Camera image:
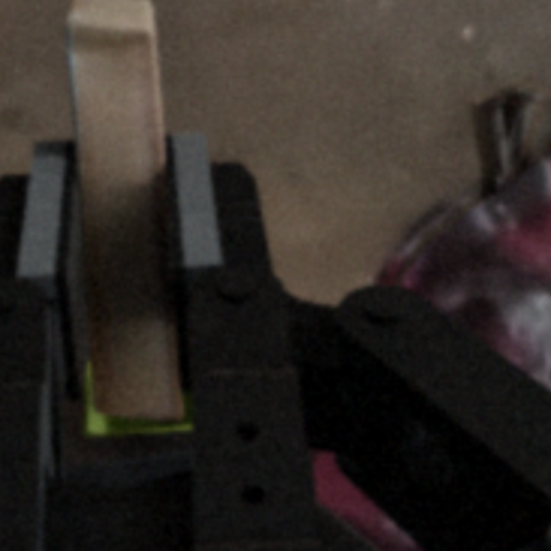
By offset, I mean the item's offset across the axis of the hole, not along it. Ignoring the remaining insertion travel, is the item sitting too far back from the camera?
No.
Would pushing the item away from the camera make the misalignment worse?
No
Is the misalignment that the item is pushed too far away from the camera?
No
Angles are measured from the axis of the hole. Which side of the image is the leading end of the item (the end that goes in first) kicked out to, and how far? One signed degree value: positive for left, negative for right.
6°
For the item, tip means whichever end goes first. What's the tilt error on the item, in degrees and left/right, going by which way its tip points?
6° left
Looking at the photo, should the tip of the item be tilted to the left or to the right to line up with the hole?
To the right.
